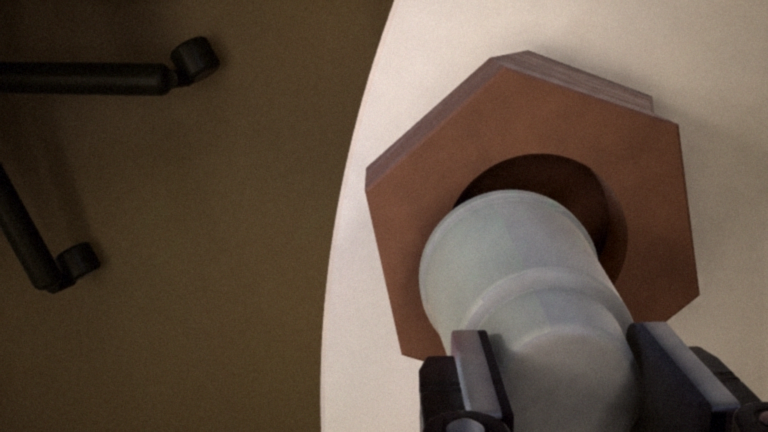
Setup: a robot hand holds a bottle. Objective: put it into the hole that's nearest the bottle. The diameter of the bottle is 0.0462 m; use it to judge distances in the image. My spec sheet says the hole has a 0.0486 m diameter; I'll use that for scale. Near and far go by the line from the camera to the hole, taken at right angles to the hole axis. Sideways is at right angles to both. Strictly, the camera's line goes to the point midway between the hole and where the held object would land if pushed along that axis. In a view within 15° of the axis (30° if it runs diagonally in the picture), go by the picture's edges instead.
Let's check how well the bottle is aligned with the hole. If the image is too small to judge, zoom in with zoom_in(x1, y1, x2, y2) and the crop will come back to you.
zoom_in(350, 52, 730, 432)
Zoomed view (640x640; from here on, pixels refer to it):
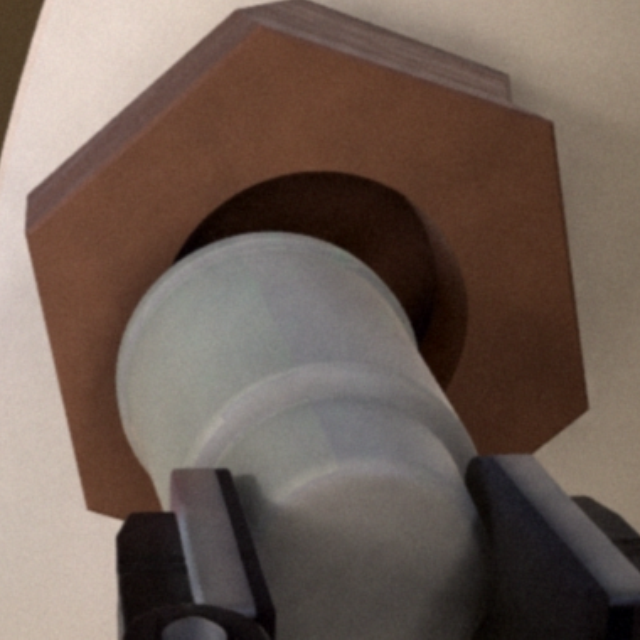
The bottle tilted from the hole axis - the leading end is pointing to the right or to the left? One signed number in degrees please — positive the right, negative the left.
-0.4
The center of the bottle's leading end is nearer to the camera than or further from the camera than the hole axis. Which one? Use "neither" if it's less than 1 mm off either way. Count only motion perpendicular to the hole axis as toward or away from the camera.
further
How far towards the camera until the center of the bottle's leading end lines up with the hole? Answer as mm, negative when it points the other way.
2.5
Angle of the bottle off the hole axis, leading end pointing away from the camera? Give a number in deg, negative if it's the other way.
-0.2
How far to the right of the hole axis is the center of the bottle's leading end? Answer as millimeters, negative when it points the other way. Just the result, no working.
-10.4
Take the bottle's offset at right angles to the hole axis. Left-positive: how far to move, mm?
-10.4 mm
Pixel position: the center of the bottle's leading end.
(264, 375)
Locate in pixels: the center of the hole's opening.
(312, 323)
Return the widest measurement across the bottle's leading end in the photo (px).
299
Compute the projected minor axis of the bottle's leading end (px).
278
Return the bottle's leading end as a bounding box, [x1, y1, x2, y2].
[115, 230, 412, 512]
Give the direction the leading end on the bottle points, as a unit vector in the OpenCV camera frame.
[-0.02, -0.26, 0.97]
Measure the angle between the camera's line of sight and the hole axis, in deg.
19.7
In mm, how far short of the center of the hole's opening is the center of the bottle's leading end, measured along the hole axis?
3.9 mm
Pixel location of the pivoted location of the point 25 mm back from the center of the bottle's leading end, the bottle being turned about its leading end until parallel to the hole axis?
(290, 433)
